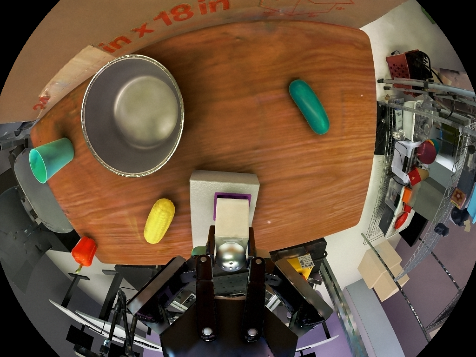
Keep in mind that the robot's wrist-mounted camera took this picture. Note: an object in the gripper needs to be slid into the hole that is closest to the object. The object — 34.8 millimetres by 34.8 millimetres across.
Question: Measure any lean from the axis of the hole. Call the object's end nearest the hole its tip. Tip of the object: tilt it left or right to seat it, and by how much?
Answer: Left by 3°
